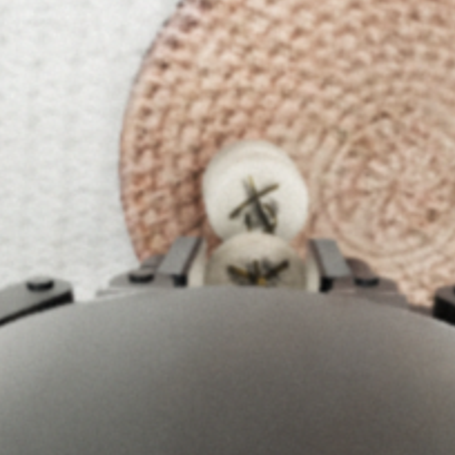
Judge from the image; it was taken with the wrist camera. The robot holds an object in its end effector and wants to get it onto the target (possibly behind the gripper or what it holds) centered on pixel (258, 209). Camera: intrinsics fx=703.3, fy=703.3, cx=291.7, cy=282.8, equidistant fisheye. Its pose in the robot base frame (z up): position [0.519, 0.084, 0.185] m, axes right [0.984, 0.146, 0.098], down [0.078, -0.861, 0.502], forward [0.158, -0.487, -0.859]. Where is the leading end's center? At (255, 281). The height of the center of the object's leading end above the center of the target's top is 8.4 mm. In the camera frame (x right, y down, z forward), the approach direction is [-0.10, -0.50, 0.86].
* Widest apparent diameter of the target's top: 100 px
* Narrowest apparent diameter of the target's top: 91 px
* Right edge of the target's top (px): (308, 204)
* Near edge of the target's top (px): (252, 162)
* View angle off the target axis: 24°
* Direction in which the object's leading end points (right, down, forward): [-0.04, -0.29, 0.96]
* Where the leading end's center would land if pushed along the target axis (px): (253, 265)
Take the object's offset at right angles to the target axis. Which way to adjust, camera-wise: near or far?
Near.
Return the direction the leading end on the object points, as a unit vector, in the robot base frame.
[0.09, -0.23, -0.97]
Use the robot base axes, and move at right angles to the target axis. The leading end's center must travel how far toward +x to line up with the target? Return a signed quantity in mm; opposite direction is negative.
-0.8
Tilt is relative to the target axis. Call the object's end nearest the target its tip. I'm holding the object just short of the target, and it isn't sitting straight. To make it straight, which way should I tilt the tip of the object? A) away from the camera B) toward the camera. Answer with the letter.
B
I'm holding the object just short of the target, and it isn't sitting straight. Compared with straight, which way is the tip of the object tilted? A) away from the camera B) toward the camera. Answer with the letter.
A
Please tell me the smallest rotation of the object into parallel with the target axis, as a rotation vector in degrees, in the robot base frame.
[13, 5, 0]
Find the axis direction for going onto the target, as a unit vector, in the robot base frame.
[0.00, 0.00, -1.00]
